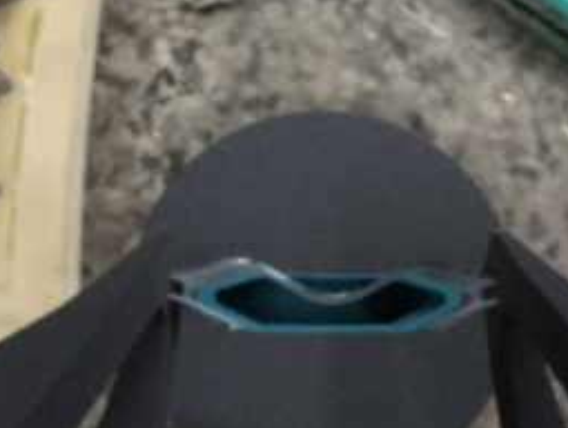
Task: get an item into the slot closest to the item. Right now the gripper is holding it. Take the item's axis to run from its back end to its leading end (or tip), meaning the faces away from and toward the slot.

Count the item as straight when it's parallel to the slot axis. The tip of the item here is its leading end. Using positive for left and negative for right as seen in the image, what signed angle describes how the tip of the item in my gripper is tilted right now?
-9.2°
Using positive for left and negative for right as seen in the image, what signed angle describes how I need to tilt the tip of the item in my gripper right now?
9.2°
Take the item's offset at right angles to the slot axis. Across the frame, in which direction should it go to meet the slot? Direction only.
right
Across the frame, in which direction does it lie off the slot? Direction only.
left
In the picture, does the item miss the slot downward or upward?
It misses upward in the picture.
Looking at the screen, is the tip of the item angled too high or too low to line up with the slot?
Too low
